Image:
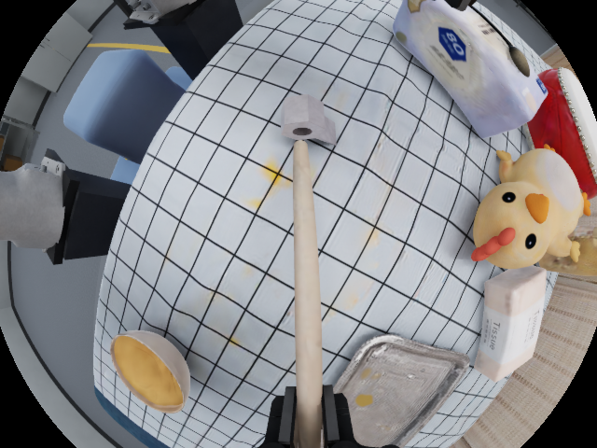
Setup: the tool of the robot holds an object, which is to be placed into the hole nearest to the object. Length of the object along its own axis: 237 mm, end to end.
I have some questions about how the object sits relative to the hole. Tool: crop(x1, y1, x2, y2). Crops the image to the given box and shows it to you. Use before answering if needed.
crop(250, 100, 350, 200)
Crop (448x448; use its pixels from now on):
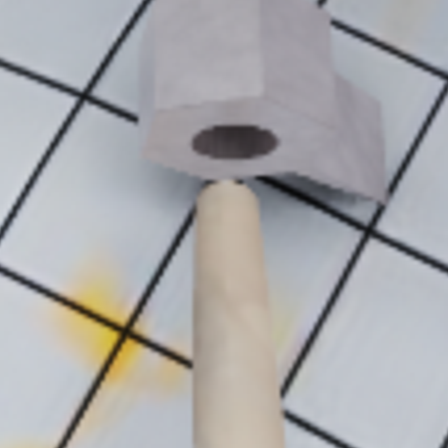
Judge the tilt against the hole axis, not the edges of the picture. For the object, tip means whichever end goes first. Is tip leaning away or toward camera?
away
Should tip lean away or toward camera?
toward
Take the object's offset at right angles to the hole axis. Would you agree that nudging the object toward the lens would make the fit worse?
Yes
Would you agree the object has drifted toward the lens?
Yes
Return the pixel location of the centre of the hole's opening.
(234, 143)
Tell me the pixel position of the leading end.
(226, 201)
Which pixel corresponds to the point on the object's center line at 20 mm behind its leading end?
(229, 272)
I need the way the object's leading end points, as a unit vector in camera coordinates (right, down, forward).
[-0.02, -0.87, 0.49]
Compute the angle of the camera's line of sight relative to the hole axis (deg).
64.5
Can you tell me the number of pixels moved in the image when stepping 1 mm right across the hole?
5.0
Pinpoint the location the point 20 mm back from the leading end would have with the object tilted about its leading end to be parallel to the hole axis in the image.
(227, 300)
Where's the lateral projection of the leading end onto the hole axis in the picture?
(235, 209)
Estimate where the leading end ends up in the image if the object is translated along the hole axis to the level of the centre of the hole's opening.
(225, 134)
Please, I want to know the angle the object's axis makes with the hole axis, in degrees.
28.4
